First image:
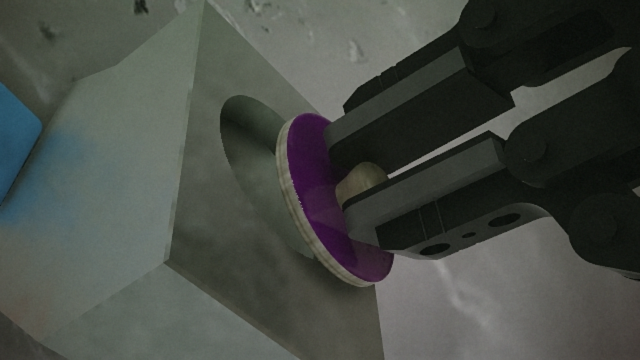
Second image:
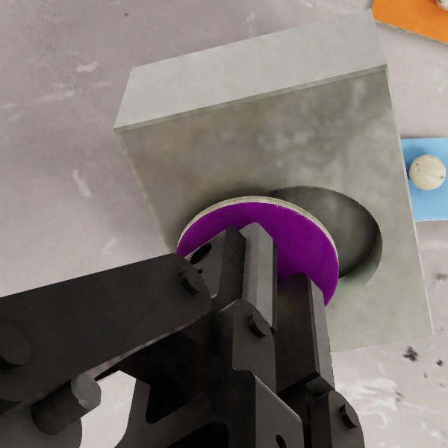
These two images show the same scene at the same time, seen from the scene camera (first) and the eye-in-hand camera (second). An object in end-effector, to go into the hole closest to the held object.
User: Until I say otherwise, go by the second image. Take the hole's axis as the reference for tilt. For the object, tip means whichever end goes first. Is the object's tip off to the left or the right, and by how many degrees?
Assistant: The right, 3°

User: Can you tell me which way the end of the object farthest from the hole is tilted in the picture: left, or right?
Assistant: Left

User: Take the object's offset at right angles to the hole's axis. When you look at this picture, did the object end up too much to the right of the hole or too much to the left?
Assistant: left

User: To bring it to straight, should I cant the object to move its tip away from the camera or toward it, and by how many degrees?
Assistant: Tip toward the camera, 6°

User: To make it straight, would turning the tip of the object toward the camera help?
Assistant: Yes
